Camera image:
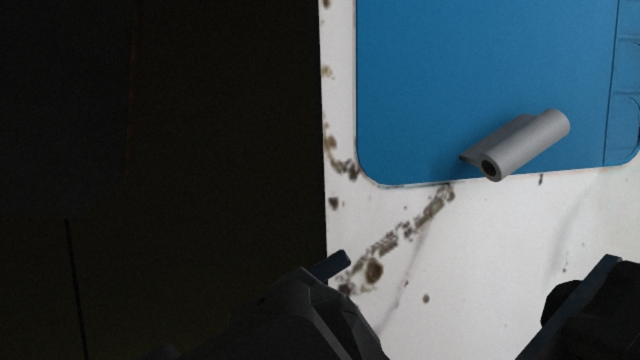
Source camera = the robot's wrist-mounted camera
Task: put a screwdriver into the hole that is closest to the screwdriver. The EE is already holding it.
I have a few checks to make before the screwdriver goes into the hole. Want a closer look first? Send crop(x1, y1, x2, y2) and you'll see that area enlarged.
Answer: crop(280, 70, 520, 310)
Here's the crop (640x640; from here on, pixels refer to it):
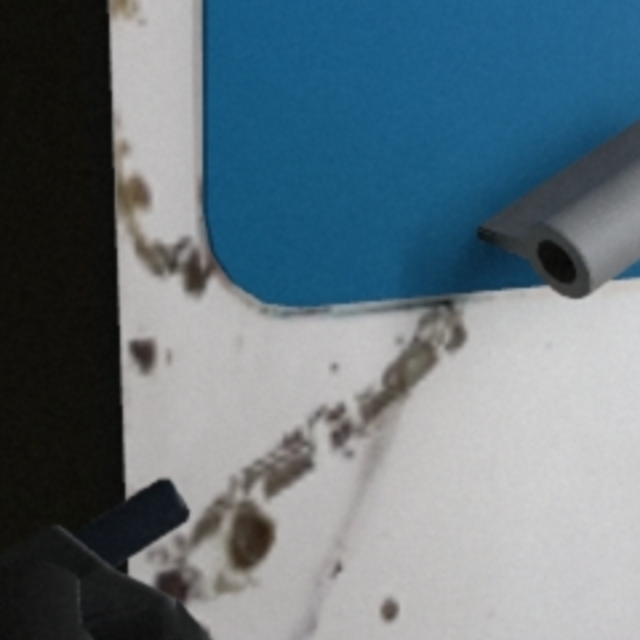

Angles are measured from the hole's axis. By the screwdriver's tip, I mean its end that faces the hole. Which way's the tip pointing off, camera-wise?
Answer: Toward the camera.

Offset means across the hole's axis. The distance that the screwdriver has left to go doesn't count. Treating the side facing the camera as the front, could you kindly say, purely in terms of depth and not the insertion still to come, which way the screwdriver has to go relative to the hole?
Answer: Toward the back

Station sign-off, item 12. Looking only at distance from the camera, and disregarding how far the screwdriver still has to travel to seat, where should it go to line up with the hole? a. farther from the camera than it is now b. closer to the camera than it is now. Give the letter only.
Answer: a

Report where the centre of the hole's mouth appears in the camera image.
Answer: [556, 262]

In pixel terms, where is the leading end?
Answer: [180, 495]

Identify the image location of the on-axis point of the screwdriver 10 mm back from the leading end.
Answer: [130, 527]

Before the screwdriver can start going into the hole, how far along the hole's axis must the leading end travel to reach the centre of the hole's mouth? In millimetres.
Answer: 86 mm

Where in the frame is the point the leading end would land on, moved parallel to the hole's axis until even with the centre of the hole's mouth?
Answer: [559, 238]
